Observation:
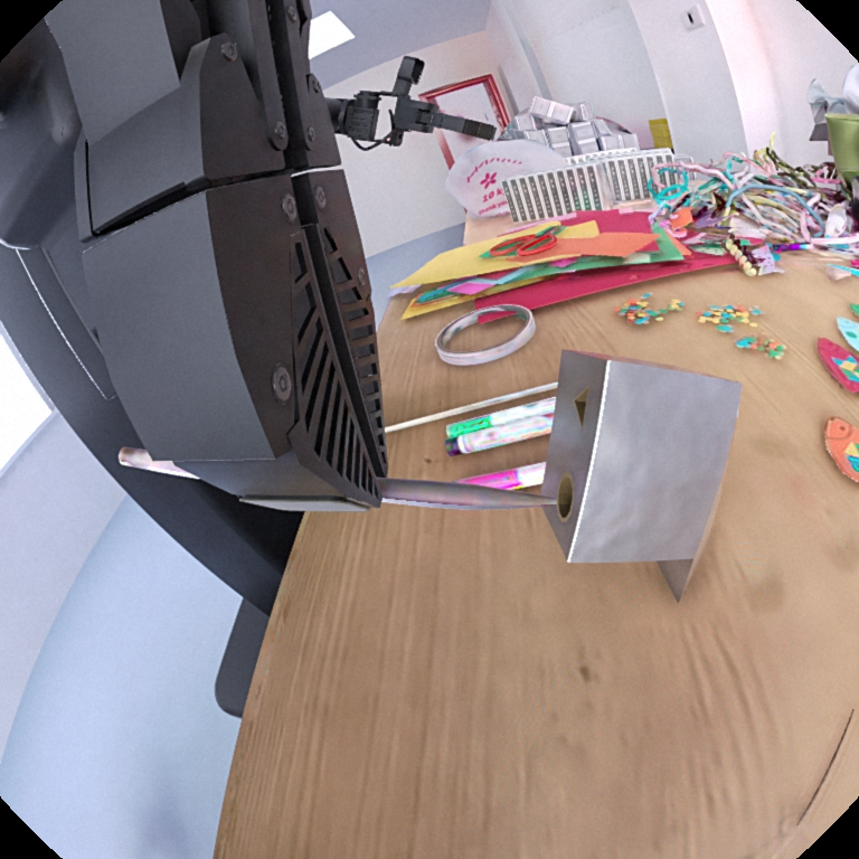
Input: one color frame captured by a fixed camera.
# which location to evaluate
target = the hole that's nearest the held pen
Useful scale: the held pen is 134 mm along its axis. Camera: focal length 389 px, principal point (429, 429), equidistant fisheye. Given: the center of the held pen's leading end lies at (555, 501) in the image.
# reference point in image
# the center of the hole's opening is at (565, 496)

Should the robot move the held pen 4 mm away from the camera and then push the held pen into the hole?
Yes. It's already straight, so go ahead.

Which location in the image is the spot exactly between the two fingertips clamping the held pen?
(333, 485)

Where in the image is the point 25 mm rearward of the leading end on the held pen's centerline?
(461, 496)

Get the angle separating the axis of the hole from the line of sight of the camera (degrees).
71

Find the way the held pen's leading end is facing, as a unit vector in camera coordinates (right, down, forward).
[1.00, 0.08, -0.03]

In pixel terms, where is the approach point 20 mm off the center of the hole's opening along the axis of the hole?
(494, 493)

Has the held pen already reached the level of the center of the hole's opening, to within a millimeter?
no

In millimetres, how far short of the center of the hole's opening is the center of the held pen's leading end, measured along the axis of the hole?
4 mm

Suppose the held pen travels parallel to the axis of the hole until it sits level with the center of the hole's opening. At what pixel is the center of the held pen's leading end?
(570, 502)
